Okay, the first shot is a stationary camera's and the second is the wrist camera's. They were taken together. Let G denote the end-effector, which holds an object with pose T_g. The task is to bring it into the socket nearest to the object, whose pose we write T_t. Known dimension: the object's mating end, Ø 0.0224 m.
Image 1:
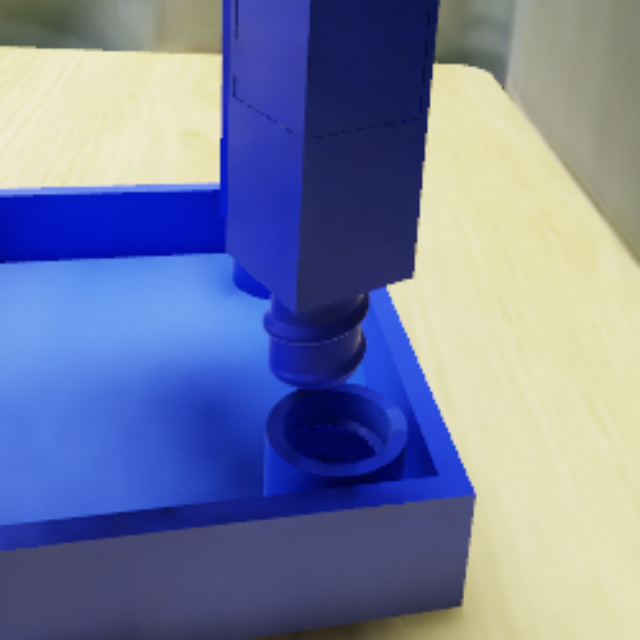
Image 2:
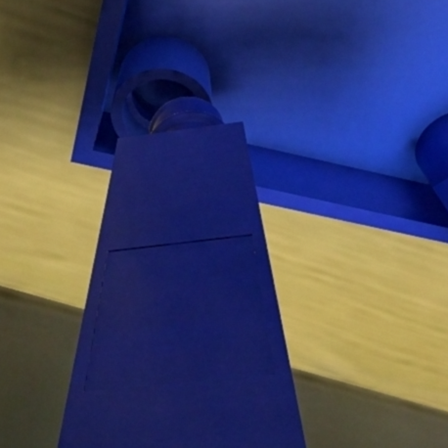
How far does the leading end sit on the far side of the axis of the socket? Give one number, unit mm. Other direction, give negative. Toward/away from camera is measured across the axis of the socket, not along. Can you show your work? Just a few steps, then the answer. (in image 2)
Image 2: leading end at (187, 126), socket at (161, 114)
Image 1: leading end at (313, 364), socket at (337, 425)
Let g be the gap along the axis, d the offset away from image 2's camera, and s the offset to the right in image 2
s ≈ 7.8 mm
In image 2 it looks 2.7 mm out along the axis: 0.5 g + 0.86 d - 0.04 s = 2.7
In image 1 it looks 12.7 mm out along the axis: 0.78 g + 0.26 d + 0.57 s = 12.7
Solving: g = 11.7 mm, d = -3.3 mm
Answer: -3.3
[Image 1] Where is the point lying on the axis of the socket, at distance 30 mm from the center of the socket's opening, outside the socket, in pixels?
(344, 308)
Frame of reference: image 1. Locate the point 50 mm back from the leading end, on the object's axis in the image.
(324, 157)
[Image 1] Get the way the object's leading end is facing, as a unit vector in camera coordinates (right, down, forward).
[-0.08, 0.95, 0.31]
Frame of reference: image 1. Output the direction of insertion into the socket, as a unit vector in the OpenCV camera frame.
[-0.07, 0.95, 0.32]
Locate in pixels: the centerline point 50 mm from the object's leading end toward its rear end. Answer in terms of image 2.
(190, 256)
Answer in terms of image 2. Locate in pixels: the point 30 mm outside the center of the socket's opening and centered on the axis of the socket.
(157, 173)
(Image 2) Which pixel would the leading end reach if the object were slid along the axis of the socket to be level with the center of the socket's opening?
(187, 106)
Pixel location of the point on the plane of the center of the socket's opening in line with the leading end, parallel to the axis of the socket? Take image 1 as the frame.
(310, 408)
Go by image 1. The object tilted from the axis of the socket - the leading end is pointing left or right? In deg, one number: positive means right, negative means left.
0
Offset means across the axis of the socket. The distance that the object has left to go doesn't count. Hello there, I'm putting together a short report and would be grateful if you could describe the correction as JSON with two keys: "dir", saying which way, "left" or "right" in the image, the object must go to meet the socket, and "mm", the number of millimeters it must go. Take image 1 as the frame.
{"dir": "right", "mm": 6.2}
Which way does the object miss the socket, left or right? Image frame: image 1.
left
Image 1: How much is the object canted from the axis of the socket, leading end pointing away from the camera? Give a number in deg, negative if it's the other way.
0
